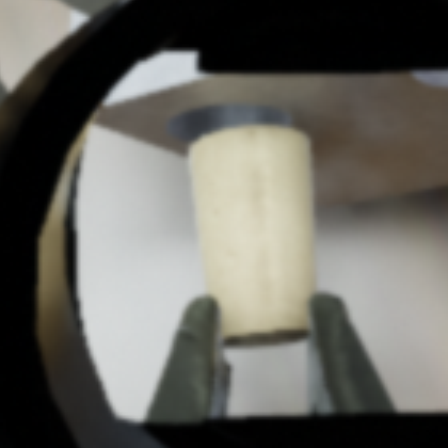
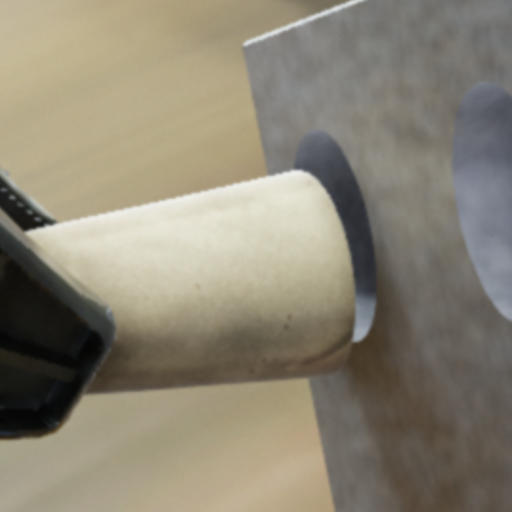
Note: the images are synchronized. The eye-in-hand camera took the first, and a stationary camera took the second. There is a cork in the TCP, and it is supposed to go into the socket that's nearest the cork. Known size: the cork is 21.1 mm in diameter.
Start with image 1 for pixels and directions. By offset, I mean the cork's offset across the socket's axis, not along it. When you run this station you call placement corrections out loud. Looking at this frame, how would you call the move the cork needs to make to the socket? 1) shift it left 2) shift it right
1

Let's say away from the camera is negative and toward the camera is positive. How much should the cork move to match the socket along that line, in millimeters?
+2 mm

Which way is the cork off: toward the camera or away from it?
Away from the camera, 2 mm.

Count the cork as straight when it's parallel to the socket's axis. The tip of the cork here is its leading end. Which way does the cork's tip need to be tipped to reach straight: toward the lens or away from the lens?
Toward the lens, by 4°.
